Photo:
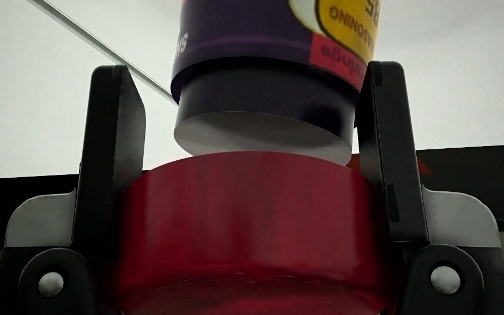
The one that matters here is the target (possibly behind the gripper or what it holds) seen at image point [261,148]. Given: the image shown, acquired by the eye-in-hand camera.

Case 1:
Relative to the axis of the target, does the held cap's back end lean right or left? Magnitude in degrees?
8 degrees right

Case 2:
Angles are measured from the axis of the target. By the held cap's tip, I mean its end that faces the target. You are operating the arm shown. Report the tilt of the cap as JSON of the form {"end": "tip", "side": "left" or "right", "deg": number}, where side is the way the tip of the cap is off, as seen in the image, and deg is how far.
{"end": "tip", "side": "left", "deg": 8}

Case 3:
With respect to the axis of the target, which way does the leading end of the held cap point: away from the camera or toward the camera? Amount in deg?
7 degrees away

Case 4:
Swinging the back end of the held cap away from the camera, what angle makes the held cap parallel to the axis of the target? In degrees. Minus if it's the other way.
+7

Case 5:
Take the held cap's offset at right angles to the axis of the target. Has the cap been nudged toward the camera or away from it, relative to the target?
Toward it

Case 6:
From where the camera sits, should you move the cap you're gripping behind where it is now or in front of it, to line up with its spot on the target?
Behind
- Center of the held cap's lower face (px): [250, 207]
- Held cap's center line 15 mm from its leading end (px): [251, 281]
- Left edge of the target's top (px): [173, 136]
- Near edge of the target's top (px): [266, 113]
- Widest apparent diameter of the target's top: 178 px
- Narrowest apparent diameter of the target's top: 62 px
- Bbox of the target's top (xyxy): [174, 112, 349, 177]
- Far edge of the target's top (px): [257, 175]
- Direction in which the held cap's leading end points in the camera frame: [0.00, -0.88, 0.47]
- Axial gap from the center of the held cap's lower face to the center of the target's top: 19.0 mm
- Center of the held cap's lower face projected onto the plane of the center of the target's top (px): [262, 120]
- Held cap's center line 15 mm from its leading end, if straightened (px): [240, 283]
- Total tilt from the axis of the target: 11 degrees
